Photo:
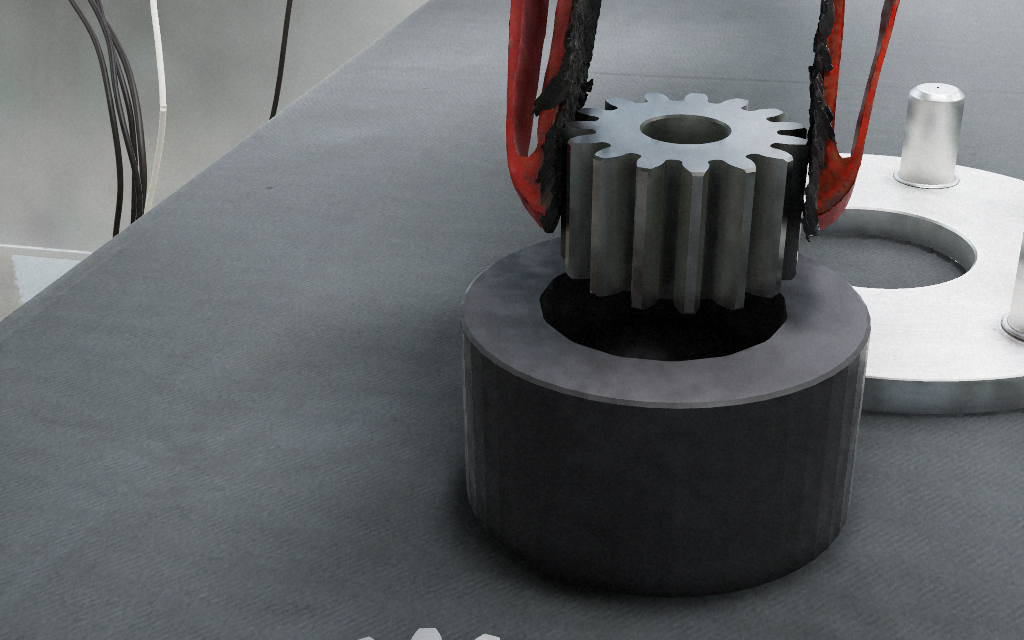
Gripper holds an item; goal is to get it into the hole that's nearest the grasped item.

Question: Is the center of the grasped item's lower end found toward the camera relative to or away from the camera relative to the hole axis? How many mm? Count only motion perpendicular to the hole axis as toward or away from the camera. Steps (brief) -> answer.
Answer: Bottom at (677, 261), hole at (662, 302)
Gap along the axis ≈ 3.7 mm
Pushed straight in, it lands at (676, 280)
Its miss has a component of 23.2 px away from the camera
Scale that way ≈ 2.37 px/mm
Offset = 23.2 / 2.37 = 9.8 mm
=> 9.8 mm away

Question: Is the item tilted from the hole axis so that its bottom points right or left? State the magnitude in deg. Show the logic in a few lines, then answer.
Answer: Bottom at (677, 261)
20 mm back along its center line: (683, 157)
If it were straight, that would be at (681, 156)
The difference has a component of 1.9 px right
At about 5.78 px/mm, that's 1.9 / 5.78 = 0.3 mm
Its top leans asin(0.3 / 20) = 1° that way, so its bottom points left
=> 1° left

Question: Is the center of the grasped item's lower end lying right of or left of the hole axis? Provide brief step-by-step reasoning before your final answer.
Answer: Bottom at (677, 261), hole at (662, 302)
Gap along the axis ≈ 3.7 mm
Pushed straight in, it lands at (676, 280)
Its miss has a component of 13.3 px right
Scale that way ≈ 5.61 px/mm
Offset = 13.3 / 5.61 = 2.4 mm
=> right

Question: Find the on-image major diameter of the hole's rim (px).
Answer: 248

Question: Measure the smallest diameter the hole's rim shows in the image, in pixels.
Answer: 107

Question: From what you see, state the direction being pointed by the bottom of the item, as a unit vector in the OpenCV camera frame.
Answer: [0.00, 0.89, 0.46]

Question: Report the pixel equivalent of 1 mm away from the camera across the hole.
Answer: 2.5
